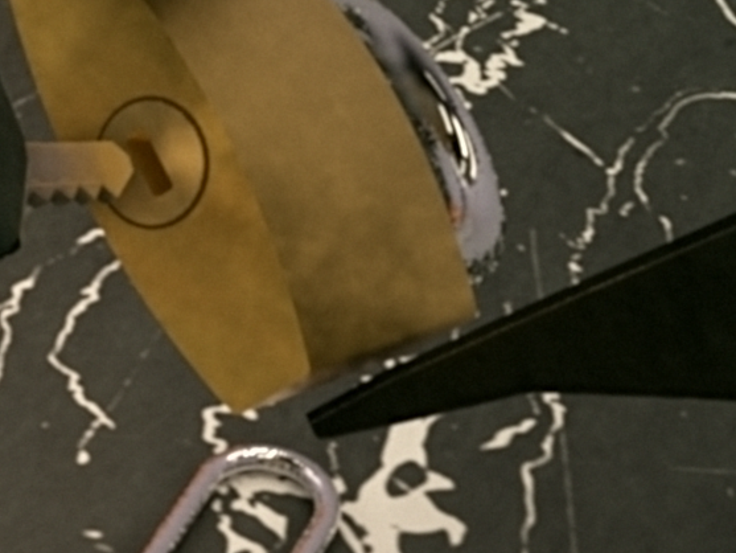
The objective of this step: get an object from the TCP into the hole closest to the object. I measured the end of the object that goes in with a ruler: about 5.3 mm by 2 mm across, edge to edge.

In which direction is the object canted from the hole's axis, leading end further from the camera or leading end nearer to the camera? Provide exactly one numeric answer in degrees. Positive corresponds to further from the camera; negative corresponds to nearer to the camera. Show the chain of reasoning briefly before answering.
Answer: Leading end at [123, 165]
10 mm back along its center line: [60, 168]
If it were straight, that would be at [61, 173]
The difference has a component of 0.6 px further from the camera
At about 9.96 px/mm, that's 0.6 / 9.96 = 0.1 mm
Its tail end leans asin(0.1 / 10) = 1° that way, so its leading end points nearer to the camera
Answer: -1
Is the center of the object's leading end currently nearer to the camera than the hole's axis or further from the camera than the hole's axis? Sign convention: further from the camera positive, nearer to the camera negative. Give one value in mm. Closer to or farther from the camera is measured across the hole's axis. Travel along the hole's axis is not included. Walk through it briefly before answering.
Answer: Leading end at [123, 165], hole at [149, 163]
Gap along the axis ≈ 3.6 mm
Pushed straight in, it lands at [143, 162]
Its miss has a component of 5.4 px further from the camera
Scale that way ≈ 9.64 px/mm
Offset = 5.4 / 9.64 = 0.6 mm
Answer: 0.6
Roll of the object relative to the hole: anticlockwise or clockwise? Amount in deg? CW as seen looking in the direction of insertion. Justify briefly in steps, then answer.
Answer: Across its leading end, its midline runs from [116, 147] to [130, 183]
Matched to the hole, that would run from [114, 148] to [132, 182]
So it's rolled about 7° clockwise
Answer: clockwise, 7°
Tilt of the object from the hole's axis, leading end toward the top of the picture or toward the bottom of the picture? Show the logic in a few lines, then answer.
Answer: Leading end at [123, 165]
10 mm back along its center line: [60, 168]
If it were straight, that would be at [61, 173]
The difference has a component of 5.3 px toward the top of the picture
At about 12.04 px/mm, that's 5.3 / 12.04 = 0.4 mm
Its tail end leans asin(0.4 / 10) = 2° that way, so its leading end points toward the bottom of the picture
Answer: down
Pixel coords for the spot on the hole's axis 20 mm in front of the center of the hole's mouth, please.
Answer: [23, 180]
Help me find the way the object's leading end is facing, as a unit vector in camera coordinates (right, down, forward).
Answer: [0.60, -0.15, 0.79]
